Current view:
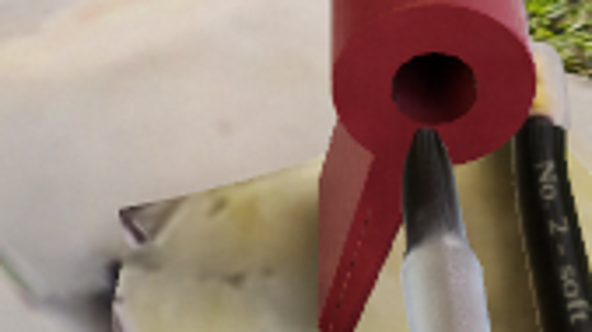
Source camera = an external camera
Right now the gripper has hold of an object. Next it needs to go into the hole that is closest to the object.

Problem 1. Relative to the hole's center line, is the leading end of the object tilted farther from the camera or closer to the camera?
closer
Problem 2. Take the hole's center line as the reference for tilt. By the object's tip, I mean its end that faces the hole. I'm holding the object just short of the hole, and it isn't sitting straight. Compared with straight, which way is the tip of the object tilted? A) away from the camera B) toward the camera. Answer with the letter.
B
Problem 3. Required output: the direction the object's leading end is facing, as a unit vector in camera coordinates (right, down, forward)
[-0.01, -0.68, 0.73]
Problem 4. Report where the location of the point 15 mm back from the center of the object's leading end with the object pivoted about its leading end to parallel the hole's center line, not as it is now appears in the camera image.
(432, 205)
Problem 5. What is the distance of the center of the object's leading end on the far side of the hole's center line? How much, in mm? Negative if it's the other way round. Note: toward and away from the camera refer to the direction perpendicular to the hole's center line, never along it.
2.0
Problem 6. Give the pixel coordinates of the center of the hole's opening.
(433, 89)
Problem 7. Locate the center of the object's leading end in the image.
(426, 134)
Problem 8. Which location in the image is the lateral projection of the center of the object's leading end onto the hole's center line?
(437, 121)
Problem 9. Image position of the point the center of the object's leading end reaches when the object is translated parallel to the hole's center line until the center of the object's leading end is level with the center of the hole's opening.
(423, 102)
